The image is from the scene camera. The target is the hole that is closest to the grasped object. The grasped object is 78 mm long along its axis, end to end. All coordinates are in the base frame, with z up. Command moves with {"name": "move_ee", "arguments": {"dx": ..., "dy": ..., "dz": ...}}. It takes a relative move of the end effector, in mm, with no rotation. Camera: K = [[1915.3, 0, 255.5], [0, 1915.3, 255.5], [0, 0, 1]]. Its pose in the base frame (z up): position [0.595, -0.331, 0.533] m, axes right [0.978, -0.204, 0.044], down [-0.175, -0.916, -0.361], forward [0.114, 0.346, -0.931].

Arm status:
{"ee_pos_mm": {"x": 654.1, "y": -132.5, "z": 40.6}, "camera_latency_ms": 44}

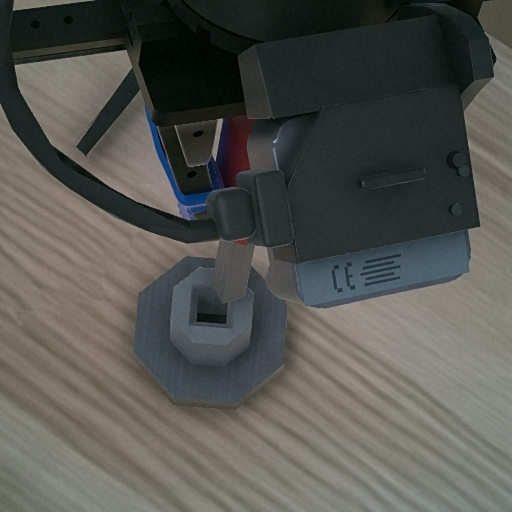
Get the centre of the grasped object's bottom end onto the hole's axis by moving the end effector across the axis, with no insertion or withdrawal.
{"name": "move_ee", "arguments": {"dx": -4.5, "dy": -1.1, "dz": 0.0}}
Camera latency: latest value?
44 ms
